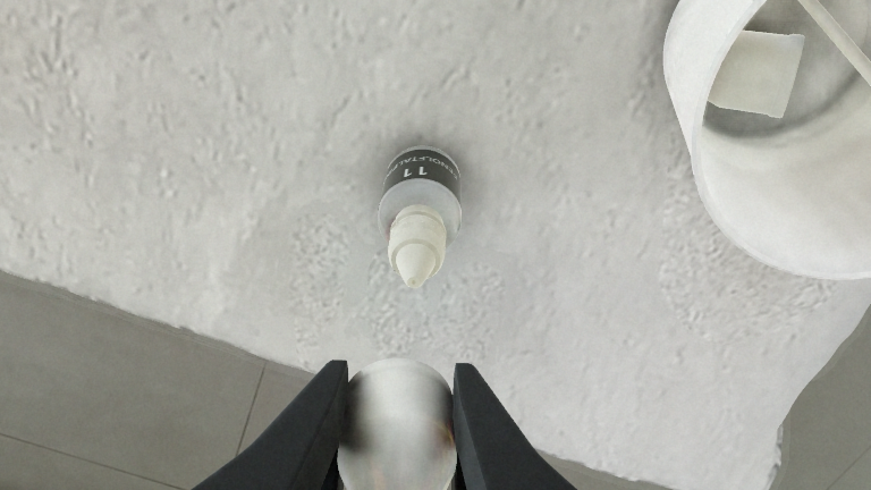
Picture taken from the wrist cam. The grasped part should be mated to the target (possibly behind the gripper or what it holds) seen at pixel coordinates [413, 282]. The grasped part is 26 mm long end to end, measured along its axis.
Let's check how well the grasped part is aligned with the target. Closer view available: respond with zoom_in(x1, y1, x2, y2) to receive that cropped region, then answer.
zoom_in(210, 180, 520, 490)
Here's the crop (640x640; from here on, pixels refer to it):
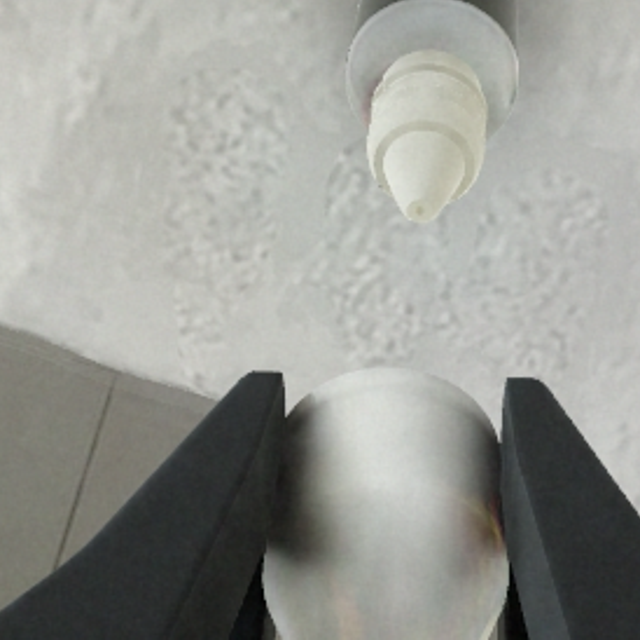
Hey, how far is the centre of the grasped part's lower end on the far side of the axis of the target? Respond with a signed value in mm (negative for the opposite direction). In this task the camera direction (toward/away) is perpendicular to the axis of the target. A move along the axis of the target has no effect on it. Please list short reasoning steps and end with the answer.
Leading end at [387, 461], target at [419, 210]
Gap along the axis ≈ 35.5 mm
Pushed straight on, it lands at [420, 229]
Its miss has a component of 18.2 px away from the camera
Scale that way ≈ 7.83 px/mm
Offset = 18.2 / 7.83 = 2.3 mm
Answer: 2.3
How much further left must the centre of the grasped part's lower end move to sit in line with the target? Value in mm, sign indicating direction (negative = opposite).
0.4
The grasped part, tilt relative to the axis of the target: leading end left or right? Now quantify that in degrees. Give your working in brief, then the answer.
Leading end at [387, 461]
10 mm back along its center line: [386, 541]
If it were straight, that would be at [374, 551]
The difference has a component of 11.2 px right
At about 12.77 px/mm, that's 11.2 / 12.77 = 0.9 mm
Its rear end leans asin(0.9 / 10) = 5° that way, so its leading end points left
Answer: 5° left
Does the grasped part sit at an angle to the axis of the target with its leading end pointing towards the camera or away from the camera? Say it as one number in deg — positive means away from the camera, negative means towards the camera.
7
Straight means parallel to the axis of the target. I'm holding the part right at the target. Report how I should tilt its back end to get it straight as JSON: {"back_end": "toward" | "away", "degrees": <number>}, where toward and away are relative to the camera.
{"back_end": "away", "degrees": 7}
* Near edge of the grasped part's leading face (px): [400, 364]
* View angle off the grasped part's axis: 37°
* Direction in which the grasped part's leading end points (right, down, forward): [-0.05, -0.40, 0.91]
